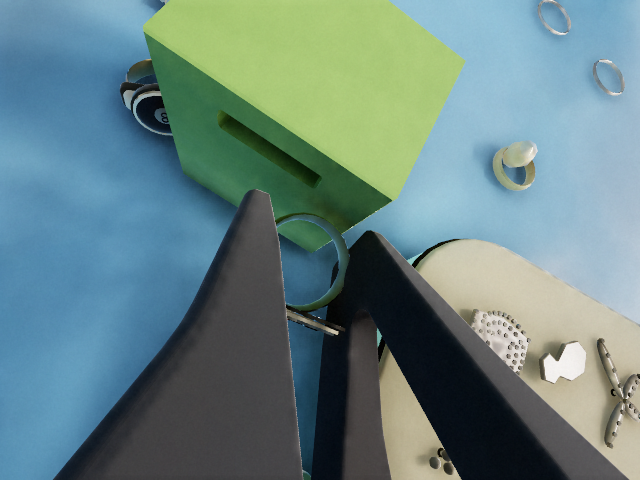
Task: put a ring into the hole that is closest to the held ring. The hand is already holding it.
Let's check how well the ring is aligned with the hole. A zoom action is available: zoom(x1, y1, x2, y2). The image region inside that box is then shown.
zoom(120, 40, 470, 390)
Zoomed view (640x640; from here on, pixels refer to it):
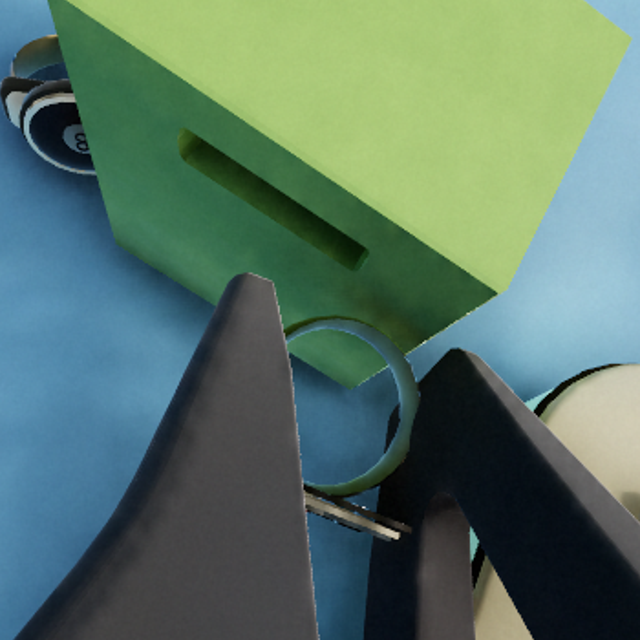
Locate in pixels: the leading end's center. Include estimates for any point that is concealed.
(367, 324)
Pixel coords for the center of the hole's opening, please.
(274, 204)
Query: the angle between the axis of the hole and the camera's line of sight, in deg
63°
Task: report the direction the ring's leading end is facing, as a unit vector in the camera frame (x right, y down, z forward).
[0.37, -0.91, 0.22]
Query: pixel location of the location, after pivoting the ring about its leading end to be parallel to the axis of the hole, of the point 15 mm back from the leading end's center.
(299, 440)
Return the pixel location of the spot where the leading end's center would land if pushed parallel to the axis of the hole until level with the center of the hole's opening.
(372, 315)
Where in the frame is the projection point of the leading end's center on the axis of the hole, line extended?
(266, 214)
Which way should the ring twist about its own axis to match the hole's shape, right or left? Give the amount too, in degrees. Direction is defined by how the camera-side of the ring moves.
left, 8°
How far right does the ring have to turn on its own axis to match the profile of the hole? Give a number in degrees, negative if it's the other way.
-8
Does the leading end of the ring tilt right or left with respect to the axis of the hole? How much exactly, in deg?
left, 8°
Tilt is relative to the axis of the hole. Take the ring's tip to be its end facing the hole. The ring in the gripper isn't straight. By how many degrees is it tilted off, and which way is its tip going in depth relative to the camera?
5°, tip toward the camera
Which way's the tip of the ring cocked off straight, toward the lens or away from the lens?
Toward
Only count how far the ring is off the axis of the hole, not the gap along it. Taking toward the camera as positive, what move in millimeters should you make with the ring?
9.2 mm
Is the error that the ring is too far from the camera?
Yes
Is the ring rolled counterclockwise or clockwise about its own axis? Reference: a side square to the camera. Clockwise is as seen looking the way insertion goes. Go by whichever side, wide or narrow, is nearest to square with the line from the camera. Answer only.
clockwise
